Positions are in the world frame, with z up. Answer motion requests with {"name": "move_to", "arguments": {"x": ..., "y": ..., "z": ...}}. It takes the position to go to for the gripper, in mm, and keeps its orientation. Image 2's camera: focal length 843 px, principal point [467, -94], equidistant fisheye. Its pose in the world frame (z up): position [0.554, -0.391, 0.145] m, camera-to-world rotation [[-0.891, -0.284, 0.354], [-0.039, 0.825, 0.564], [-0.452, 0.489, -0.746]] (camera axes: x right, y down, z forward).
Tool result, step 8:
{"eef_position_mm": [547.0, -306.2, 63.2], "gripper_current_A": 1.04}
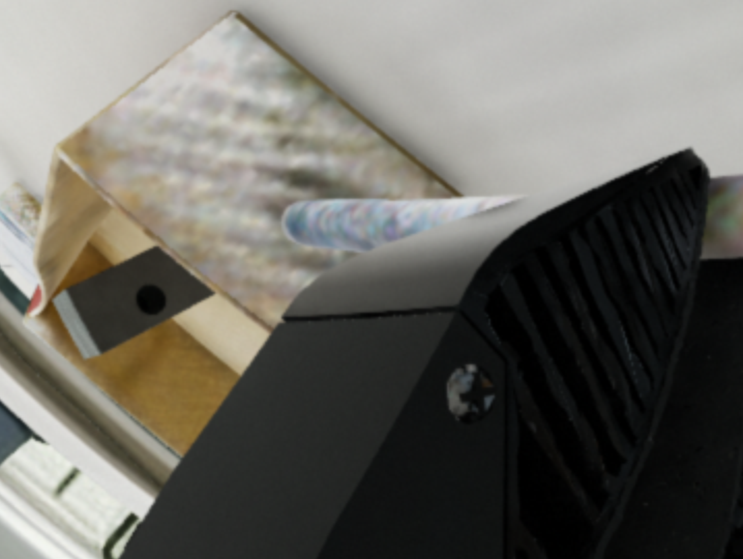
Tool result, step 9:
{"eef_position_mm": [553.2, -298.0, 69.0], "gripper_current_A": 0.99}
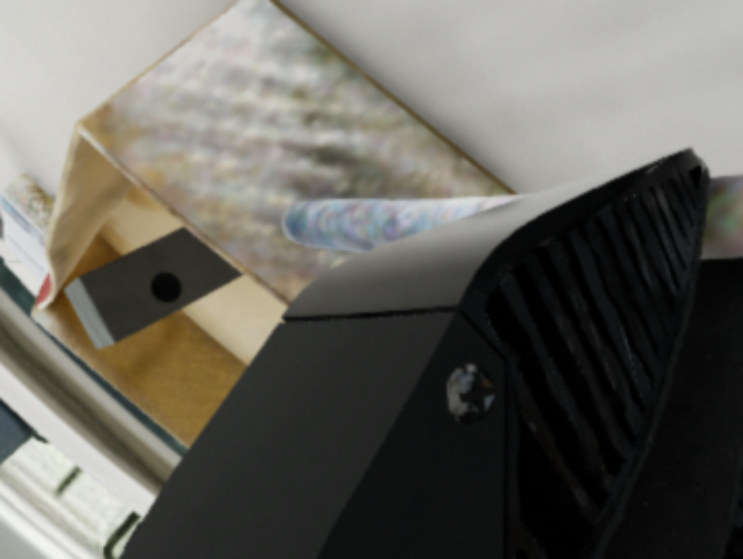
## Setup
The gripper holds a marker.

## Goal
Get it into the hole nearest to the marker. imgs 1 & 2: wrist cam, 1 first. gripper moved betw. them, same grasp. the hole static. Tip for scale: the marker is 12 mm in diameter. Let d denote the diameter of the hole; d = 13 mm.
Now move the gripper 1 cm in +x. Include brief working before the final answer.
Now at [553.2, -298.0, 69.0]
Move by [10.0, 0.0, 0.0]
x: 553.2 + 10.0 = 563.2
y: -298.0 + 0.0 = -298.0
z: 69.0 + 0.0 = 69.0
Answer: {"name": "move_to", "arguments": {"x": 563.2, "y": -298.0, "z": 69.0}}
